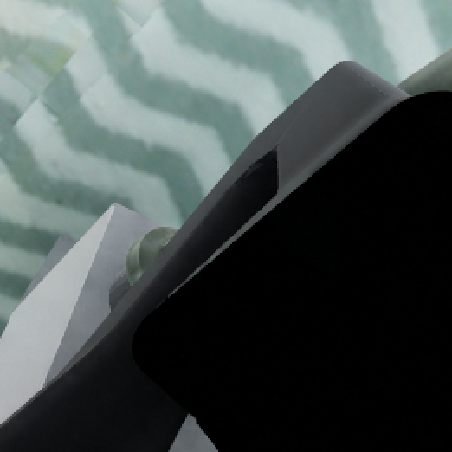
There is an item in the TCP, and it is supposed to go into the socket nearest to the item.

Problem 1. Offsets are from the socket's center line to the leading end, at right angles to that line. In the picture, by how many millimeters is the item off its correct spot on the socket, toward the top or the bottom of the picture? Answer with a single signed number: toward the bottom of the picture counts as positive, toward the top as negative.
-1.6 mm
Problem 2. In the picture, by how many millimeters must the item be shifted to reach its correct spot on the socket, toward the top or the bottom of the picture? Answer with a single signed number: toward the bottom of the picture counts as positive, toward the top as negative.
+1.6 mm
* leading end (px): (156, 271)
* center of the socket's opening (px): (148, 301)
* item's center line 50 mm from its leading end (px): (437, 94)
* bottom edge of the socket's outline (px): (143, 340)
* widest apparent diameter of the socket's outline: 81 px
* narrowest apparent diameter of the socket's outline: 73 px
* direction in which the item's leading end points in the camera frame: [-0.66, 0.38, 0.65]
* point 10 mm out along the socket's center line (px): (179, 278)
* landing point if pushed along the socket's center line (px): (136, 288)
